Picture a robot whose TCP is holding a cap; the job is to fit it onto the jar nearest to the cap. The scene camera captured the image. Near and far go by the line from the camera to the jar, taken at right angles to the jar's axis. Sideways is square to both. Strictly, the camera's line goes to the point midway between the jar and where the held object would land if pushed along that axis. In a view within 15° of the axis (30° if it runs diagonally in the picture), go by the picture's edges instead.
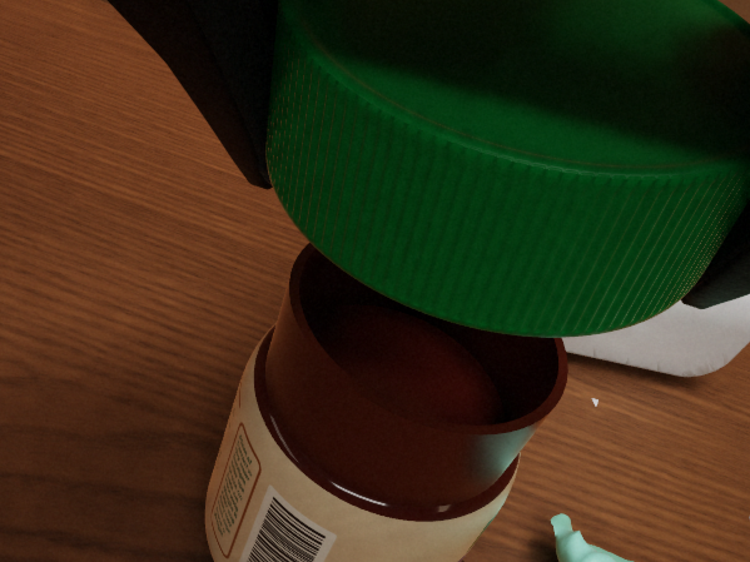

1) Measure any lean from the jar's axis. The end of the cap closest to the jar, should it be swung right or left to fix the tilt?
It should be swung left.
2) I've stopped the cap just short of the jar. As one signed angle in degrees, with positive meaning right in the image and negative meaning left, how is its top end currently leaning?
-6°
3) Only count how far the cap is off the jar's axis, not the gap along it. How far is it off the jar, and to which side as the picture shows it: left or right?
2.6 mm to the left
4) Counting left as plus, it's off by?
2.6 mm
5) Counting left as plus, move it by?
-2.6 mm
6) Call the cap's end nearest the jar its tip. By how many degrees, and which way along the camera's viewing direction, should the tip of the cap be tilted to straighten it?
9° toward the camera
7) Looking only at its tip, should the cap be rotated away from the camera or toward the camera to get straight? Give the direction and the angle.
Toward the camera, 9°
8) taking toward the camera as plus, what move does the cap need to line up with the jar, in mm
-12.6 mm
